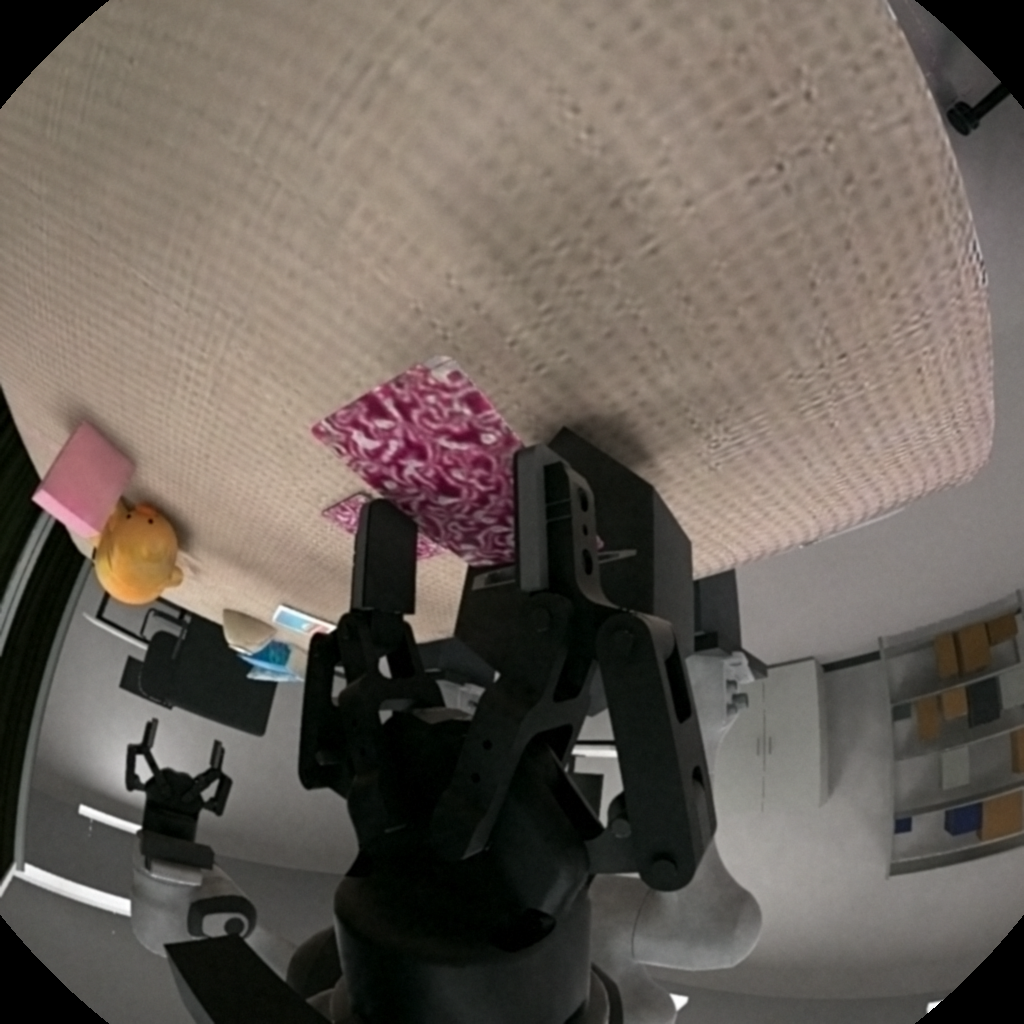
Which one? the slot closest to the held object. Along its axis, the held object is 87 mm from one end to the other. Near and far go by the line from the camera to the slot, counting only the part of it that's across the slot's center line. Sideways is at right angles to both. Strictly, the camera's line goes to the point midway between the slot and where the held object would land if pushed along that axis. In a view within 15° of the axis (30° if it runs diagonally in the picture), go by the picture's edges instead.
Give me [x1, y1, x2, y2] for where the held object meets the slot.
[210, 250, 740, 780]
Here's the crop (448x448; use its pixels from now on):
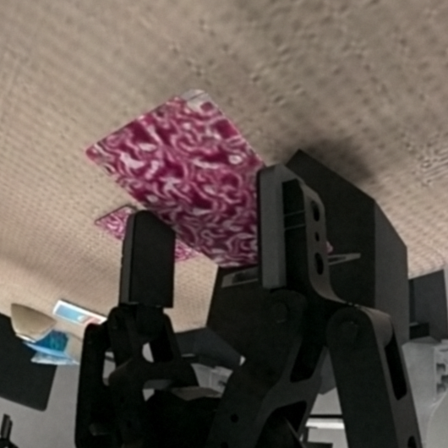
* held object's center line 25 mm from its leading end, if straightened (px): [238, 233]
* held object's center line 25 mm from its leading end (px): [242, 230]
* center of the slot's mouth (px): [284, 267]
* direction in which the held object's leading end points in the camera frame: [0.54, 0.55, 0.64]
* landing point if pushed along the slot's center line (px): [288, 271]
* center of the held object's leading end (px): [274, 260]
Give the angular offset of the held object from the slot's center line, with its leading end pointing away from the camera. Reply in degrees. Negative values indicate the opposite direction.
1
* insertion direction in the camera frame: [0.60, 0.49, 0.63]
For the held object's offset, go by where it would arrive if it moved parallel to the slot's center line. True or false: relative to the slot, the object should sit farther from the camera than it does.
True
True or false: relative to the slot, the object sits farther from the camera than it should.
False
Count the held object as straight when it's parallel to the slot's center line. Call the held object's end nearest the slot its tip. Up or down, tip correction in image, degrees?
Up 5°
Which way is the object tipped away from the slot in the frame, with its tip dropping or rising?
dropping
